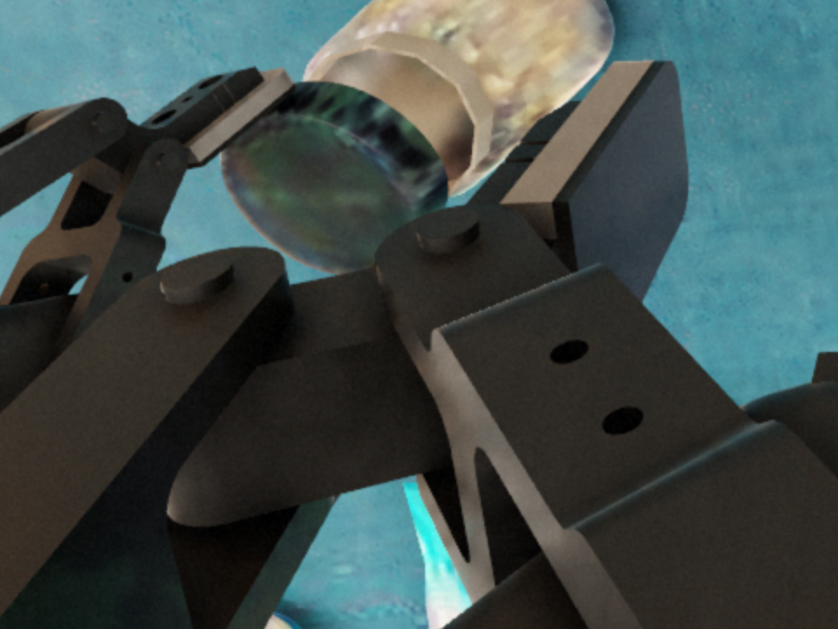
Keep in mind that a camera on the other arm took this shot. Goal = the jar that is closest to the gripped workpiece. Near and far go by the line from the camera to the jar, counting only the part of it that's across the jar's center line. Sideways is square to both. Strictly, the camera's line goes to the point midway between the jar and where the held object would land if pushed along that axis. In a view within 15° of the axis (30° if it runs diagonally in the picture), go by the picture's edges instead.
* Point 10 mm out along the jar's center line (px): x=371, y=143
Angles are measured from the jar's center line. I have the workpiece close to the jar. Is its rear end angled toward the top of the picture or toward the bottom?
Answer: Bottom
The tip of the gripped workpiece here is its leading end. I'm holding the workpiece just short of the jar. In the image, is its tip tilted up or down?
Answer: Up
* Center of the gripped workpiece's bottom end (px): x=351, y=167
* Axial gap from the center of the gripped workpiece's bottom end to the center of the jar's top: 24 mm
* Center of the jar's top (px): x=387, y=128
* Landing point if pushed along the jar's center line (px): x=391, y=130
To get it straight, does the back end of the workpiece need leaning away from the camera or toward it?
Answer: Toward the camera
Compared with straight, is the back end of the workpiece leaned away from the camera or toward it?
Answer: Away from the camera
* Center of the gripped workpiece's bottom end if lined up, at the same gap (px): x=346, y=165
